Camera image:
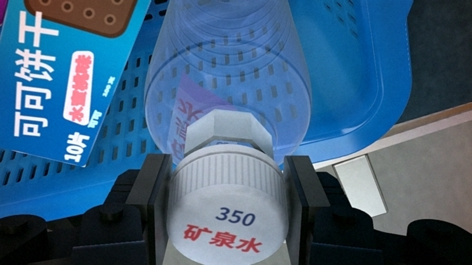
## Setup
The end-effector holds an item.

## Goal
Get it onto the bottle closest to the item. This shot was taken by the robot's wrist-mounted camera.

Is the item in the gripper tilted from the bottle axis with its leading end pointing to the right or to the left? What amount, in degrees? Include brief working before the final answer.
Leading end at [227, 186]
10 mm back along its center line: [227, 212]
If it were straight, that would be at [227, 211]
The difference has a component of 0.2 px to the right
At about 3.67 px/mm, that's 0.2 / 3.67 = 0.1 mm
Its tail end leans asin(0.1 / 10) = 1° that way, so its leading end points to the left
=> left, 1 degree

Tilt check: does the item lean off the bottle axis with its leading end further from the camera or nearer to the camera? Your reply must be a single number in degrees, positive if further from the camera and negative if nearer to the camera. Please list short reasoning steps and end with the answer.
Leading end at [227, 186]
10 mm back along its center line: [227, 212]
If it were straight, that would be at [227, 211]
The difference has a component of 1.6 px further from the camera
At about 2.65 px/mm, that's 1.6 / 2.65 = 0.6 mm
Its tail end leans asin(0.6 / 10) = 3° that way, so its leading end points nearer to the camera
=> -3

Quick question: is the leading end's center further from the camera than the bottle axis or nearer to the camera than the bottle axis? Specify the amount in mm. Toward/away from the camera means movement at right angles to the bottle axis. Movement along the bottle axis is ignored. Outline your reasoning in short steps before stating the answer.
Leading end at [227, 186], bottle at [227, 173]
Gap along the axis ≈ 2.2 mm
Pushed straight on, it lands at [227, 181]
Its miss has a component of 8.7 px further from the camera
Scale that way ≈ 2.63 px/mm
Offset = 8.7 / 2.63 = 3.3 mm
=> further, 3.3 mm

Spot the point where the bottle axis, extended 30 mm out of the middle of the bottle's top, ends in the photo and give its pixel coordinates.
[227, 253]
